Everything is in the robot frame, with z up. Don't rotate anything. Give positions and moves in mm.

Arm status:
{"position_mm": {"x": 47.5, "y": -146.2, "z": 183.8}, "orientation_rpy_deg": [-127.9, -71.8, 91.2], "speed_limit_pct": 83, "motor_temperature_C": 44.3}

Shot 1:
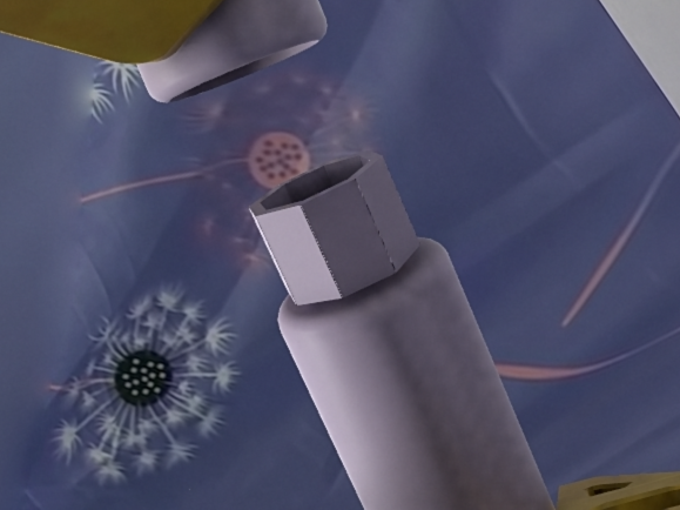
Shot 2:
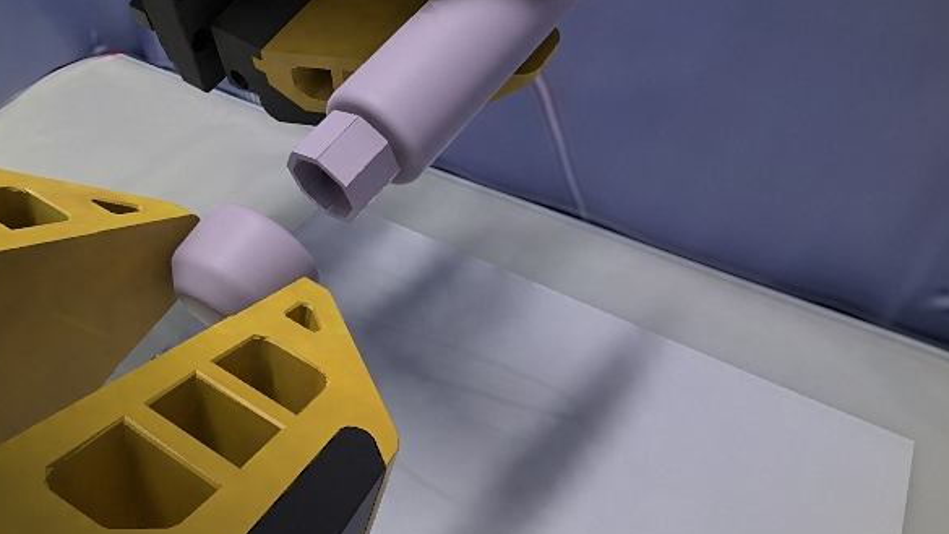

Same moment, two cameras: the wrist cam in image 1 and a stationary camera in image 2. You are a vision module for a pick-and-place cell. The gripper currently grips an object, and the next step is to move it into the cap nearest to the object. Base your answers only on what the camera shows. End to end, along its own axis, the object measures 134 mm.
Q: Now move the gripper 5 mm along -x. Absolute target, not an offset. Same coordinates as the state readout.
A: {"x": 42.5, "y": -146.2, "z": 183.8}
